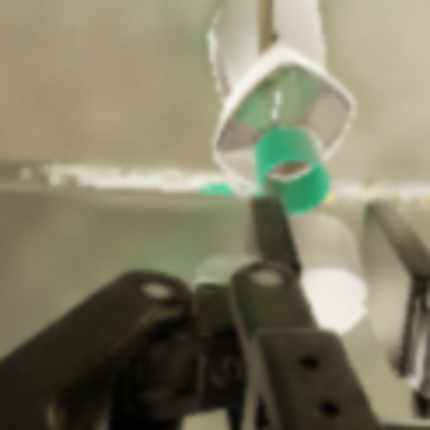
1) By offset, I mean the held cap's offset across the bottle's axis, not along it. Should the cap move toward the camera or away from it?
away
